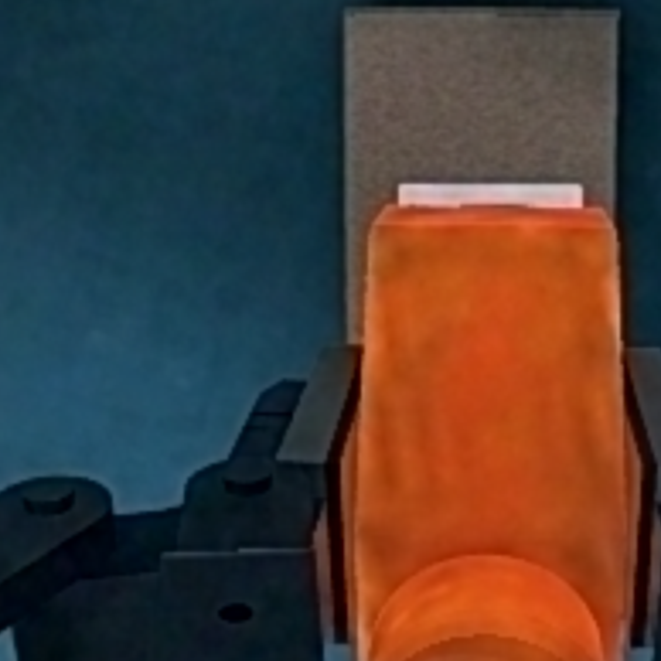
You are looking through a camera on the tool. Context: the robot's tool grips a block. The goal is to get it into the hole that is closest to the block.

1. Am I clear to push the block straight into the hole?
Not yet. Move the block 0.5 mm left and 8.0 mm toward the bottom of the picture. Then guide it straight in.
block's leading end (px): (491, 424)
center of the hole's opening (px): (489, 367)
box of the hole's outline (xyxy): [407, 203, 572, 519]
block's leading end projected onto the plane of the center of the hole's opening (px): (492, 326)
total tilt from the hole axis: 0.5 deg
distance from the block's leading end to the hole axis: 8.0 mm
